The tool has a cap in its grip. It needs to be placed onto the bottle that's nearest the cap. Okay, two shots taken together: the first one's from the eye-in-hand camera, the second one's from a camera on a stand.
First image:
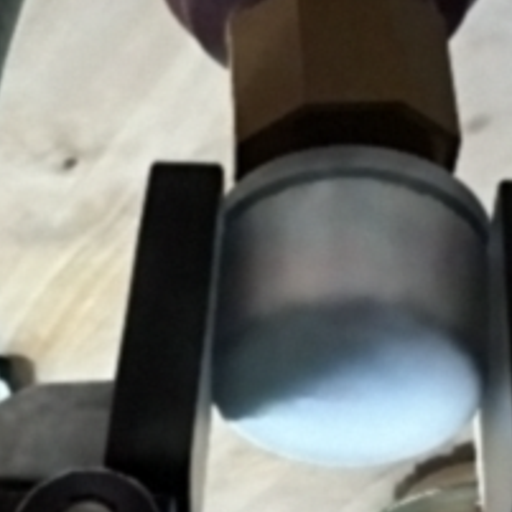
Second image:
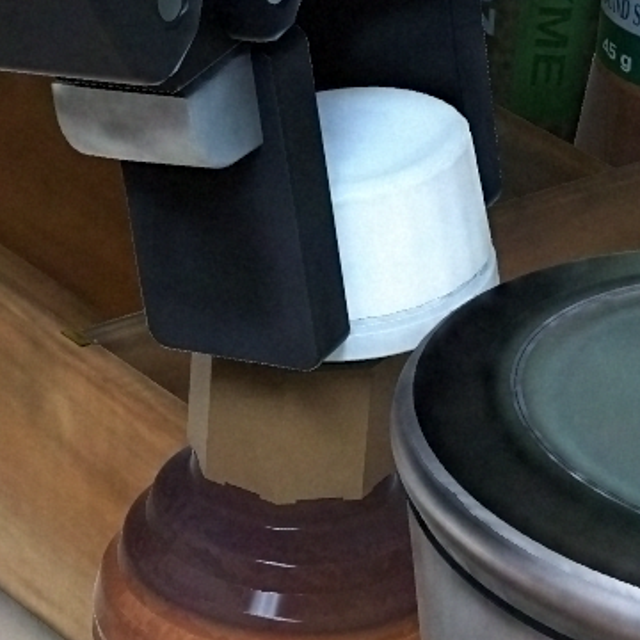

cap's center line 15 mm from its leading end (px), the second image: (345, 172)

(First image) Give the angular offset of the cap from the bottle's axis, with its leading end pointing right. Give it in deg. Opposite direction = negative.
5

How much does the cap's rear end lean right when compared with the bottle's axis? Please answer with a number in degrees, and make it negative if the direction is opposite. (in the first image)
-5
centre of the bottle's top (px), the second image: (304, 322)
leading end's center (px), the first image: (351, 245)
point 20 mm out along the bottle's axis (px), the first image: (362, 337)
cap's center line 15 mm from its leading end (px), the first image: (348, 357)

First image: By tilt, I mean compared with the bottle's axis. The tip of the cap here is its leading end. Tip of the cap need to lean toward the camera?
Yes

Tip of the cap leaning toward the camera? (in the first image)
No
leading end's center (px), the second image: (362, 296)
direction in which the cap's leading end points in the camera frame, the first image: [0.02, -0.75, 0.66]
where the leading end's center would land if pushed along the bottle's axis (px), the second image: (359, 337)
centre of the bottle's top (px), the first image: (346, 169)
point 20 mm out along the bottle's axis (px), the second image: (316, 157)
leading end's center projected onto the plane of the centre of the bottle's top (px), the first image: (347, 204)
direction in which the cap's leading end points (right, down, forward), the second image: [0.13, 0.87, 0.47]

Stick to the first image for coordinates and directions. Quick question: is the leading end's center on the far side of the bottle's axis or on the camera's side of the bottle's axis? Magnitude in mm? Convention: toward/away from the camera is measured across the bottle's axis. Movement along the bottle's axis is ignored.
far side, 7 mm

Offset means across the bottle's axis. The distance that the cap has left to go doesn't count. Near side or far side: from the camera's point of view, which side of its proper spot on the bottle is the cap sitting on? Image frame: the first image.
Far side

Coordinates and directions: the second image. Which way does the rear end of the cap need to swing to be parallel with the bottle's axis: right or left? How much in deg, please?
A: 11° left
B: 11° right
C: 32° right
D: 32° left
B

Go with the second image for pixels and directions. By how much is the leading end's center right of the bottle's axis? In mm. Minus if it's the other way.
6
